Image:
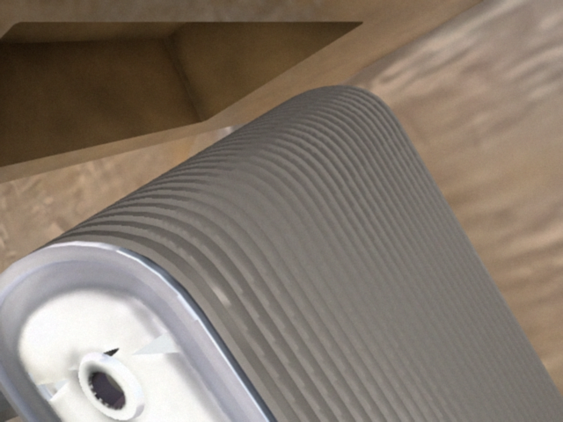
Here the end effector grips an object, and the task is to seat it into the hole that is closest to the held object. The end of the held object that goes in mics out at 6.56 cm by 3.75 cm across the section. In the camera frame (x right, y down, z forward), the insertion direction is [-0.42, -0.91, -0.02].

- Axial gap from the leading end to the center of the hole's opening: 10.0 mm

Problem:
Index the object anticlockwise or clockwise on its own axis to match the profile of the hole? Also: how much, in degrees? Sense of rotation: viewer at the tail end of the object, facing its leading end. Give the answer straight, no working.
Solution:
Clockwise, 0.6°

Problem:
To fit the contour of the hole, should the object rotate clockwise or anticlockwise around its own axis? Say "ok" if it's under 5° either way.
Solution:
ok
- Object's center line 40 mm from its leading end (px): (327, 374)
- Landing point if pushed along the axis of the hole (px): (158, 97)

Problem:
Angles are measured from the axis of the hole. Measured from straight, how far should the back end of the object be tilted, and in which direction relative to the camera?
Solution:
5.5°, toward the camera

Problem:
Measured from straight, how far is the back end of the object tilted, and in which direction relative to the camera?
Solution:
5.5°, away from the camera

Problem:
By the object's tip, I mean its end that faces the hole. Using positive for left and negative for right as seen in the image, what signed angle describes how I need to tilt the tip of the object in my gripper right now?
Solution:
-7.8°

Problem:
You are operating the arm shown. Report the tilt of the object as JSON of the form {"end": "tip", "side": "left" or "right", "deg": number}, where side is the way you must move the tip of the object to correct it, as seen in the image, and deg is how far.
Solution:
{"end": "tip", "side": "right", "deg": 7.8}
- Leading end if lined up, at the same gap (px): (184, 158)
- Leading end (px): (187, 159)
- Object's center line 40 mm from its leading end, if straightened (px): (300, 400)

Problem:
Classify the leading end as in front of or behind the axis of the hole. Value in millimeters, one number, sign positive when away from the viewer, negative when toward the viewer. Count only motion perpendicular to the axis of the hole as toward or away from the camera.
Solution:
2.8

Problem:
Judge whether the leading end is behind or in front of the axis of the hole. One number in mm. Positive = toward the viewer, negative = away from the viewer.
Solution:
-2.8
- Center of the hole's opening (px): (154, 94)
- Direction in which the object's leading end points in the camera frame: [-0.53, -0.84, -0.13]
